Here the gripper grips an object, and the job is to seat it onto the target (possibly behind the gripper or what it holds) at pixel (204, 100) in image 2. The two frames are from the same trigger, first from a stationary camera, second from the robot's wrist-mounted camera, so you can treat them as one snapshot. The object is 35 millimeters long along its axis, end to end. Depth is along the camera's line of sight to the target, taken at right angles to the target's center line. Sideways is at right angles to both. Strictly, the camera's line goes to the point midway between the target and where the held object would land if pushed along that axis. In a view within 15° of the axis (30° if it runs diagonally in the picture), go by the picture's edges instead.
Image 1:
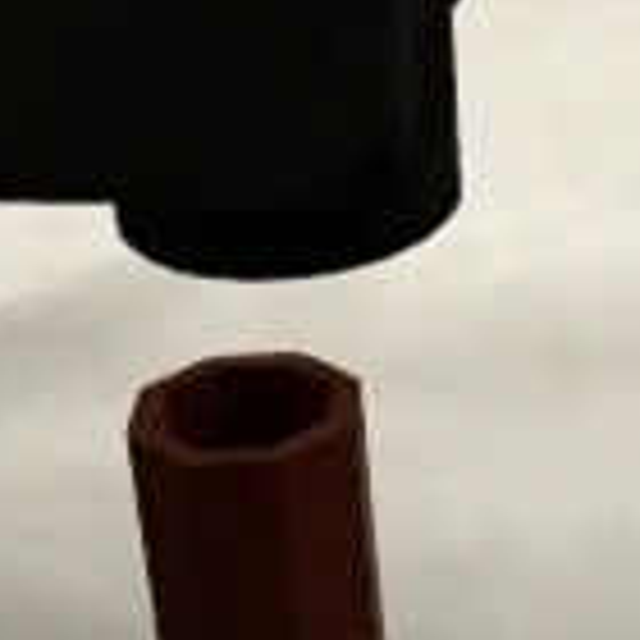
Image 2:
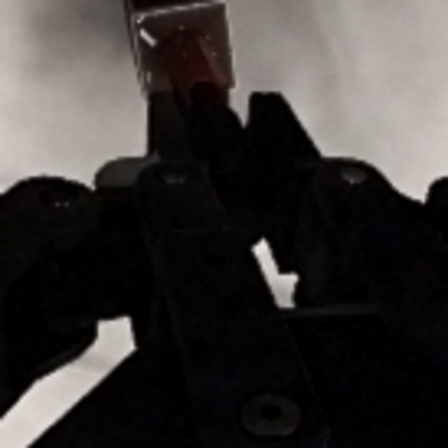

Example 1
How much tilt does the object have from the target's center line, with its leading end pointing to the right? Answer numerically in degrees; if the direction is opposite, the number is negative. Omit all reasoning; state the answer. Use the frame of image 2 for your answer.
0
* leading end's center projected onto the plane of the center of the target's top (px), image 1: [310, 417]
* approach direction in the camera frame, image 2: [0.01, -0.38, 0.93]
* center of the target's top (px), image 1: [244, 405]
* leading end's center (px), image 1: [288, 208]
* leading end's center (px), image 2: [206, 135]
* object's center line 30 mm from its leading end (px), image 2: [229, 203]
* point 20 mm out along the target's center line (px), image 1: [199, 37]
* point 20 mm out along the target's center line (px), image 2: [219, 135]
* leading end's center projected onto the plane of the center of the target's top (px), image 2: [198, 115]
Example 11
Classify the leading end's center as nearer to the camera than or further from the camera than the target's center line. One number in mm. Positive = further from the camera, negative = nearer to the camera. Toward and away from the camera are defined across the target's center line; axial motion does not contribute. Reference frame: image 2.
2.9
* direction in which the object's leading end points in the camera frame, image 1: [0.10, 0.85, 0.52]
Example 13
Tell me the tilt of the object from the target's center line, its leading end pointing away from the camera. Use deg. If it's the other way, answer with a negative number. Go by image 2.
-1
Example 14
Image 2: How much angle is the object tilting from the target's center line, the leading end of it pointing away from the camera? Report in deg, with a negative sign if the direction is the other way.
-1
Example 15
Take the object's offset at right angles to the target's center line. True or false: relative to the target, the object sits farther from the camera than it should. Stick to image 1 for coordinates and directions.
False
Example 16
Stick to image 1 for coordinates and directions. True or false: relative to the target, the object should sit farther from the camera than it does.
True
